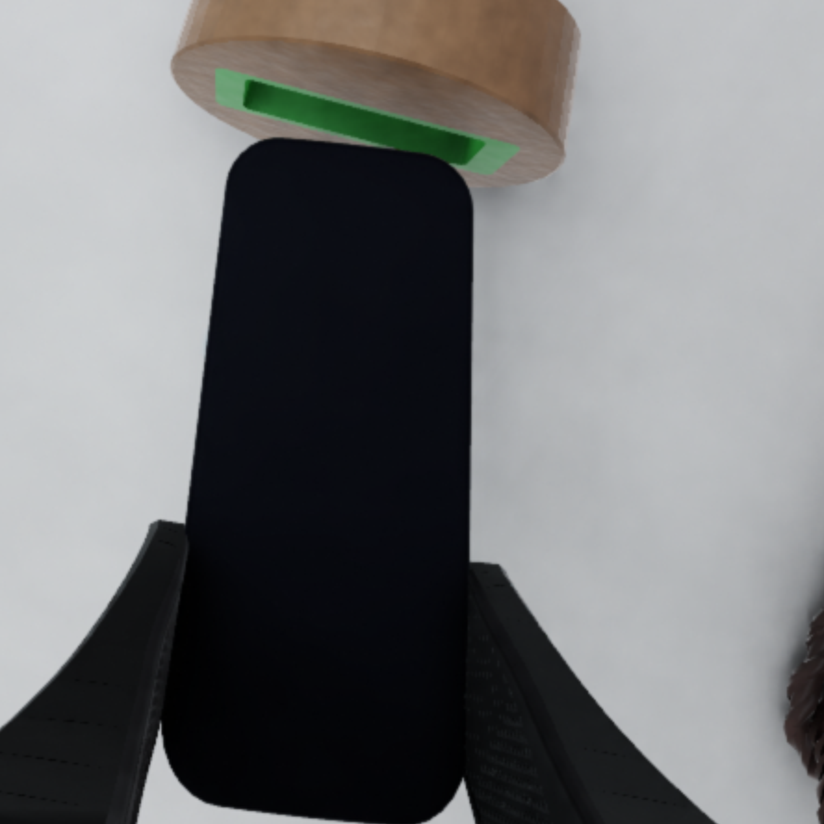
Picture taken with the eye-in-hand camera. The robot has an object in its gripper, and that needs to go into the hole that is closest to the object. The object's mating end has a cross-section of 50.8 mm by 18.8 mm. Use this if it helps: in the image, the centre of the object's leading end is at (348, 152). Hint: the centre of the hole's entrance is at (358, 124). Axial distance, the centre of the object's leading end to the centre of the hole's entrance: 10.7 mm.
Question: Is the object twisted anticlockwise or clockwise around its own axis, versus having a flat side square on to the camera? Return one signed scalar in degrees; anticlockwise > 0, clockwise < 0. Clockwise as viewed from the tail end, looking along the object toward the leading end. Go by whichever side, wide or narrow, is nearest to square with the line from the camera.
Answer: -7
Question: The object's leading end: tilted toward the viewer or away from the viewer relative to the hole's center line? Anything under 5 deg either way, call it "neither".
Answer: neither
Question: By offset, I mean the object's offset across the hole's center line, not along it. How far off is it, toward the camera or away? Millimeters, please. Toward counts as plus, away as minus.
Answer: +14 mm
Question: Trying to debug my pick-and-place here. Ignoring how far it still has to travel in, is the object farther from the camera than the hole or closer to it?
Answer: Closer
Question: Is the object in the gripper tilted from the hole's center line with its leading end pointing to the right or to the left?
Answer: left
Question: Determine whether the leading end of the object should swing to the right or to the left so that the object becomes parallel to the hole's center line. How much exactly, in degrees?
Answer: 9 deg right
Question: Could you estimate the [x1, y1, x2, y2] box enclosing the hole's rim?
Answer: [243, 77, 489, 166]
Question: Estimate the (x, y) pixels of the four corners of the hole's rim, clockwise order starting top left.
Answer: (243, 77), (489, 142), (464, 166), (243, 107)
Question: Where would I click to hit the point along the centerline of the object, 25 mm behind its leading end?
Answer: (340, 271)
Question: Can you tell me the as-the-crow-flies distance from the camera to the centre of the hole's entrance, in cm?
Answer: 20.6 cm
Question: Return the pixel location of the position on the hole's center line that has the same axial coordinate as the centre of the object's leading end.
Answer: (348, 167)
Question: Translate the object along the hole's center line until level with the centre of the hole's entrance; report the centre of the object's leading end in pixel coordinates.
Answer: (359, 106)
